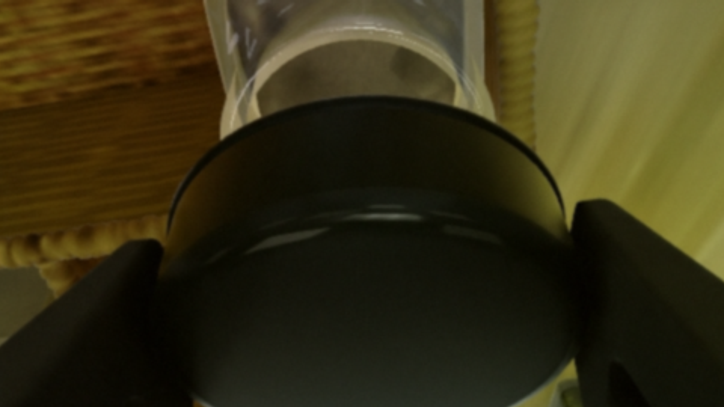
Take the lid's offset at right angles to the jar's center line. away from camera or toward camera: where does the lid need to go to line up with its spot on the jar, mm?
toward camera, 1.5 mm

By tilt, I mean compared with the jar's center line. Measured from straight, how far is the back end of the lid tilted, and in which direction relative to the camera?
8°, away from the camera

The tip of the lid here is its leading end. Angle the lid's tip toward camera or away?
away
